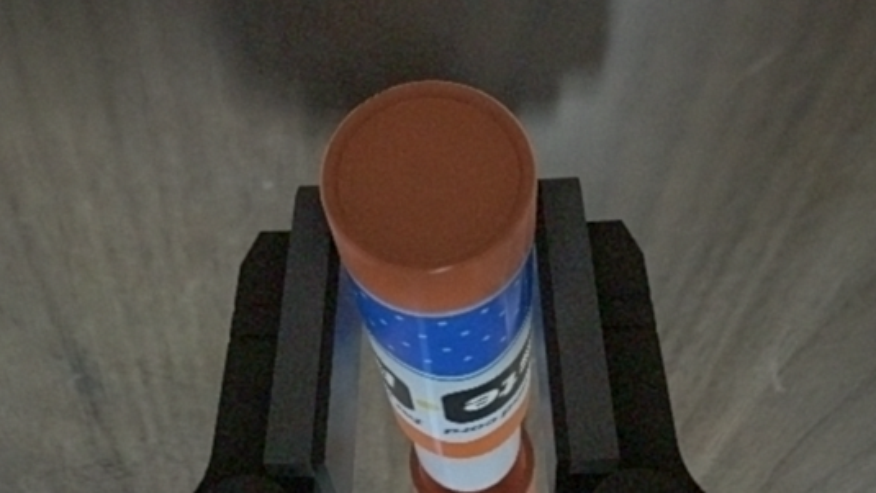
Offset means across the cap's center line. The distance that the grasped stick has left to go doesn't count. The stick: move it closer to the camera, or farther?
Closer
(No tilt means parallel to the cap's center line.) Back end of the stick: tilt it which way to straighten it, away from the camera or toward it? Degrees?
Away from the camera, 10°
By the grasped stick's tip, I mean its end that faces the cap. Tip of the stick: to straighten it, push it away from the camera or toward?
Toward
